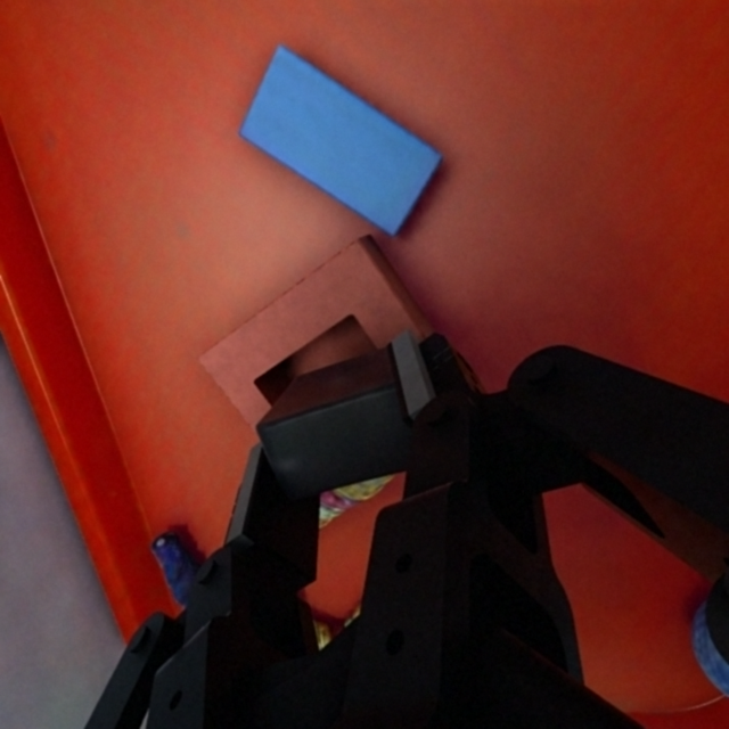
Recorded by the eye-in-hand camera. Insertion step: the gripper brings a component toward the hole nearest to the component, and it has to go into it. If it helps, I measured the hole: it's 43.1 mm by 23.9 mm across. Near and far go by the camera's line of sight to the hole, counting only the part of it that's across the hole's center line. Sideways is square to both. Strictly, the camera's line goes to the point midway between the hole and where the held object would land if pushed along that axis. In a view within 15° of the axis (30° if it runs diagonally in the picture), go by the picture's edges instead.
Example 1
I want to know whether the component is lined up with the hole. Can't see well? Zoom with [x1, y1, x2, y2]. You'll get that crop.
[150, 160, 600, 610]
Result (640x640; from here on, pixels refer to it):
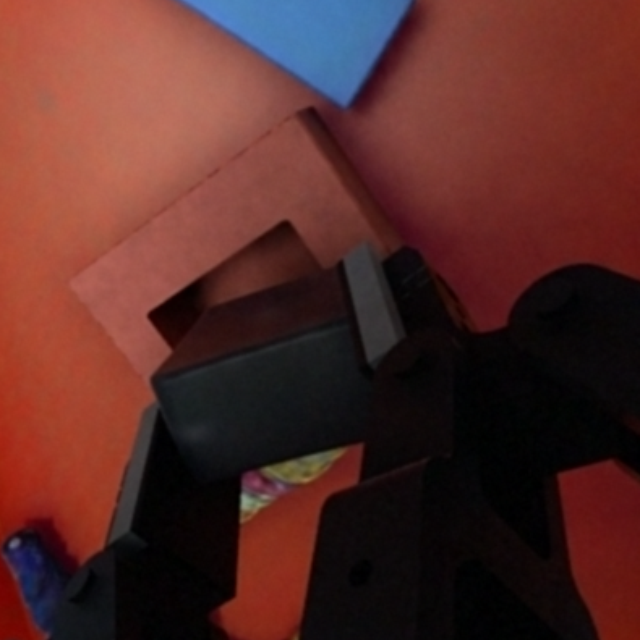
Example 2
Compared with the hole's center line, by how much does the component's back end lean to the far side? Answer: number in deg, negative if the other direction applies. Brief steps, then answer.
If it were straight, the component would be seen about 22° from end-on
It's seen about 20° from end-on
Its back end leans 22 - 20 = 2° to the near side, so its leading end points to the far side
Final answer: -2
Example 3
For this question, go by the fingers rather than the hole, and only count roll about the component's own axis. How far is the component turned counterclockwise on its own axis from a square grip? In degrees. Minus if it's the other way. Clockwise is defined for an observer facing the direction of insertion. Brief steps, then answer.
Across its leading end, its midline runs from (227, 349) to (390, 298)
Square in the fingers, that would run from (241, 372) to (376, 273)
So it's rolled about 19° clockwise
Final answer: -19
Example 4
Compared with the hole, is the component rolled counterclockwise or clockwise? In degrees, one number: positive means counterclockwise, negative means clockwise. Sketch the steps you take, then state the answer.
Across its leading end, its midline runs from (227, 349) to (390, 298)
Matched to the hole, that would run from (237, 368) to (380, 278)
So it's rolled about 15° clockwise
Final answer: -15
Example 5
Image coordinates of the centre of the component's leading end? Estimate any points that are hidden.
(306, 324)
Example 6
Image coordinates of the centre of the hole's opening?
(242, 308)
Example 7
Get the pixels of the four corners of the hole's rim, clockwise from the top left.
(144, 314), (286, 217), (346, 301), (203, 391)
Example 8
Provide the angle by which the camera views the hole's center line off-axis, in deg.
23 degrees
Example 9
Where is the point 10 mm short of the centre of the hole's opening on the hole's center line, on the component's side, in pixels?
(232, 322)
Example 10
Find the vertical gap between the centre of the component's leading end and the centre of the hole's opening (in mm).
3.1 mm
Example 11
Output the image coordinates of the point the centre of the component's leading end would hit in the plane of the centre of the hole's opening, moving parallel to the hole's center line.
(308, 320)
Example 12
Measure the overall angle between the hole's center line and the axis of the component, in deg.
2 degrees
